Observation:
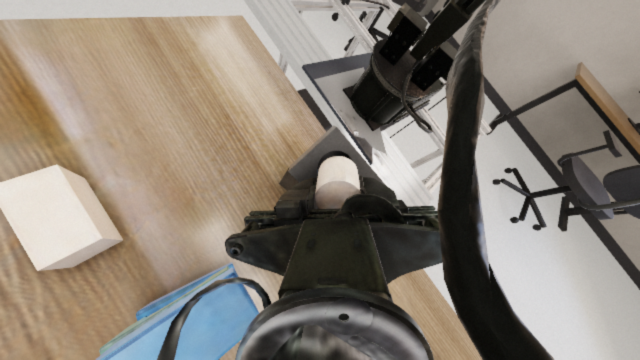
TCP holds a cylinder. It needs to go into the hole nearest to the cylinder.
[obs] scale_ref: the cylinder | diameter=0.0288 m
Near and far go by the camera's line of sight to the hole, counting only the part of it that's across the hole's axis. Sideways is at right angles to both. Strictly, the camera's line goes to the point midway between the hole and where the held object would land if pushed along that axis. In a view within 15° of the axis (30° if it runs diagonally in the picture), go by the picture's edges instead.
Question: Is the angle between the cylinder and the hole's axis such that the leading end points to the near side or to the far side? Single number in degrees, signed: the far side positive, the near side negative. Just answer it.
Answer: -11

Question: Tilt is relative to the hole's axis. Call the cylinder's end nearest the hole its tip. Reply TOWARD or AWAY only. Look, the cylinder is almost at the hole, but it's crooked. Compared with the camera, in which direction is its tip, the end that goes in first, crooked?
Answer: TOWARD

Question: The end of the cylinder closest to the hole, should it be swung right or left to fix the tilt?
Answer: It should be swung left.

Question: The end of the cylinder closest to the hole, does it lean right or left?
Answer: It leans right.
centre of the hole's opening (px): (335, 169)
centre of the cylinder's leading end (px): (337, 173)
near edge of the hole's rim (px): (328, 152)
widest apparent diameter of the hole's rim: 37 px
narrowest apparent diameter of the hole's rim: 35 px
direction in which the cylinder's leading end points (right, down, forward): [0.07, -0.56, 0.83]

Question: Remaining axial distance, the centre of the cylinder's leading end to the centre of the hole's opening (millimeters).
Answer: Hard to tell at this size: about 7 to 23 mm. A closer look would settle it.
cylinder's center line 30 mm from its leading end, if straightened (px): (344, 187)
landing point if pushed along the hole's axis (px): (335, 168)
